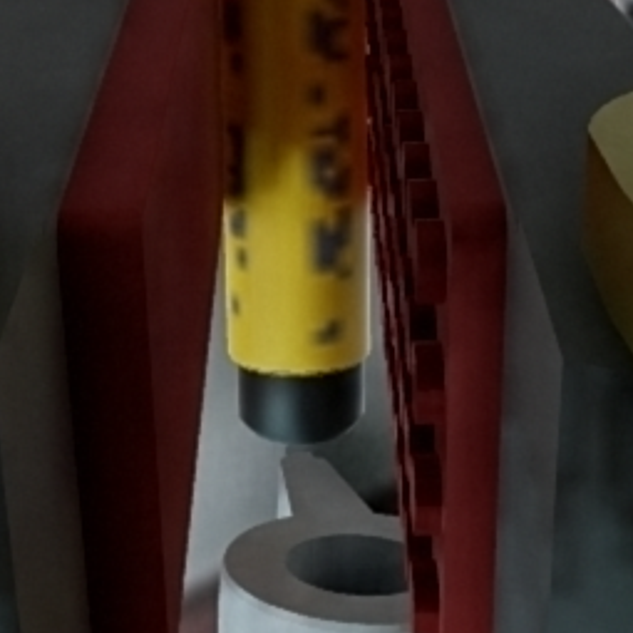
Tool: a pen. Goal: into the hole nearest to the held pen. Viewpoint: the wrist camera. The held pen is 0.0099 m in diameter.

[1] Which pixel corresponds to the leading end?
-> [300, 427]

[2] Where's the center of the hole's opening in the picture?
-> [359, 563]

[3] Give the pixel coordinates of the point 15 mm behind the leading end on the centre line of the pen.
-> [296, 221]

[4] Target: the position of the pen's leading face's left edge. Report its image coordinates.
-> [237, 427]

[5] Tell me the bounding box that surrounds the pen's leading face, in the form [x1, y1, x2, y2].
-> [237, 407, 364, 449]

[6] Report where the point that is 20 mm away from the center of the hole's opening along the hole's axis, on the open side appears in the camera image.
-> [374, 295]
